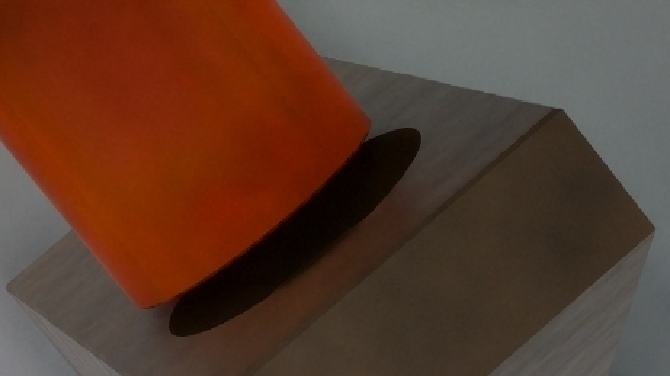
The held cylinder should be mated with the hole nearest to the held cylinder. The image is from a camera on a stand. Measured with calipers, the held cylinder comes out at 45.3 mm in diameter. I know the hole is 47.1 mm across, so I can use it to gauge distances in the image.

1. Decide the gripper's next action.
Swing the held cylinder's back end 3° toward the camera, pivoting on its leading end. Shift the held cylinder 3.0 mm right and 14.2 mm toward the camera. Then push it straight in.
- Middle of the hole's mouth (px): [294, 230]
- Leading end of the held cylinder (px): [254, 214]
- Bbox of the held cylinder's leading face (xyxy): [137, 119, 372, 310]
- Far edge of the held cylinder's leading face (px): [240, 196]
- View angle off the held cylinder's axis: 81°
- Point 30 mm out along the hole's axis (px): [167, 75]
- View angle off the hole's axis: 77°
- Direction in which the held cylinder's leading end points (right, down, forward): [0.61, 0.77, 0.19]
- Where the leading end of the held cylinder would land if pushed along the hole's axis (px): [264, 227]
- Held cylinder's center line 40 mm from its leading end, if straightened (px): [88, 10]
